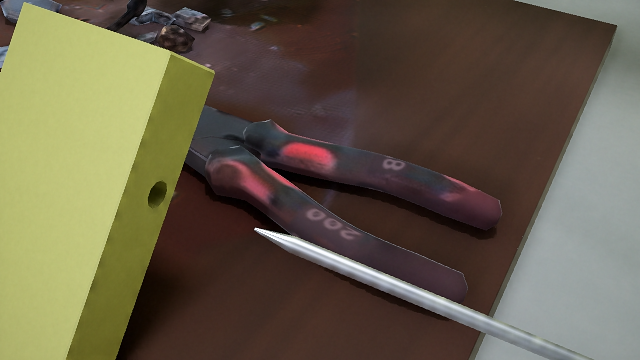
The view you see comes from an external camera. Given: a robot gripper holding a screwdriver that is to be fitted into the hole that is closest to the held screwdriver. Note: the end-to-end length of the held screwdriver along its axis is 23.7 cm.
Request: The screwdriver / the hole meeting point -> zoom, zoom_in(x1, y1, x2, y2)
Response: zoom_in(90, 70, 370, 350)
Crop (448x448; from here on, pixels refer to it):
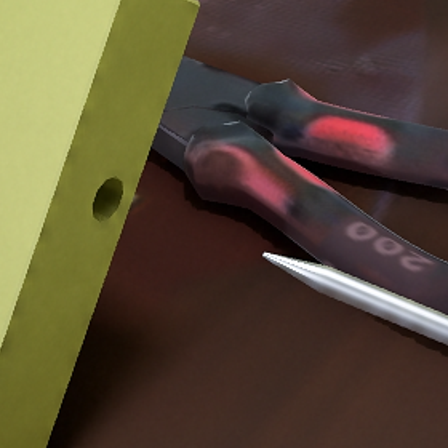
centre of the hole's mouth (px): [108, 199]
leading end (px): [263, 254]
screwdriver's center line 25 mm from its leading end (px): [404, 312]
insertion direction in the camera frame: [-0.88, -0.33, 0.35]
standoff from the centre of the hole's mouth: 31.5 mm
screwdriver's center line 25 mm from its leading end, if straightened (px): [398, 310]
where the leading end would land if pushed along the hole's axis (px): [109, 189]
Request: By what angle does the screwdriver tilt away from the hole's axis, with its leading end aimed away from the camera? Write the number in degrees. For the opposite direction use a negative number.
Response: -21
